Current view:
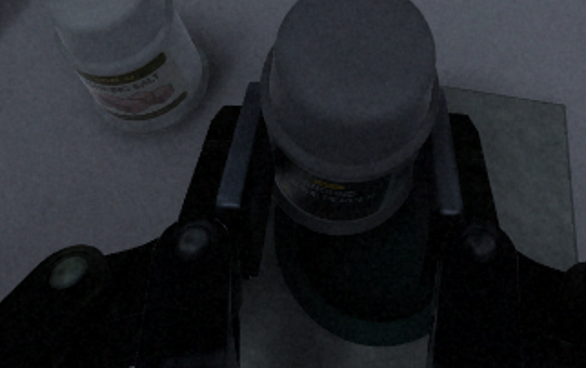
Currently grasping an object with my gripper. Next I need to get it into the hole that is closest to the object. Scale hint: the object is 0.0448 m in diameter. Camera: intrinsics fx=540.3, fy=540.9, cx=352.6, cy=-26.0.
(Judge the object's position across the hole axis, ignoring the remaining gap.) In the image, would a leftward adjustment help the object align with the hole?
No
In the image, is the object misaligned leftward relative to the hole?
Yes
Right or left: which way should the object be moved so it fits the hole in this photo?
right
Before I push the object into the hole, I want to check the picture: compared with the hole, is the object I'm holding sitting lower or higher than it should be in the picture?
higher
